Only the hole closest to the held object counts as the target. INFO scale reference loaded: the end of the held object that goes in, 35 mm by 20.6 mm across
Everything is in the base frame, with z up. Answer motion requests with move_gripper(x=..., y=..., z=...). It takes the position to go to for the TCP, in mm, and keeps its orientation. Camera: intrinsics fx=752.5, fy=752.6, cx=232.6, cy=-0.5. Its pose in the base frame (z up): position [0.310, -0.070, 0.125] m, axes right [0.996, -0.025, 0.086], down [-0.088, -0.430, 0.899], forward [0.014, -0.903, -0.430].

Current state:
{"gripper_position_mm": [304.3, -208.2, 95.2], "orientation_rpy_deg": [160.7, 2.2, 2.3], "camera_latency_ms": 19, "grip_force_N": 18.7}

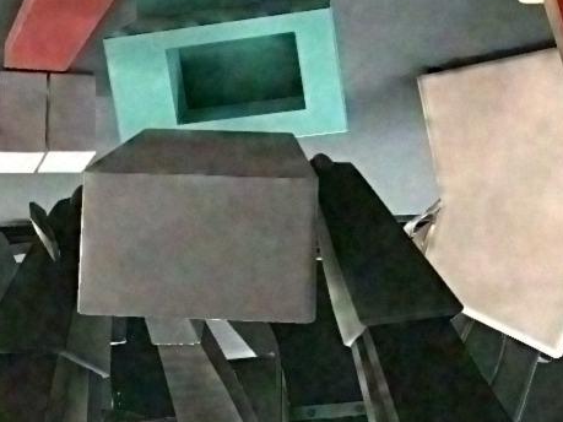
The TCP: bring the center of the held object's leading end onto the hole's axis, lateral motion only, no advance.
move_gripper(x=306.5, y=-199.4, z=81.2)
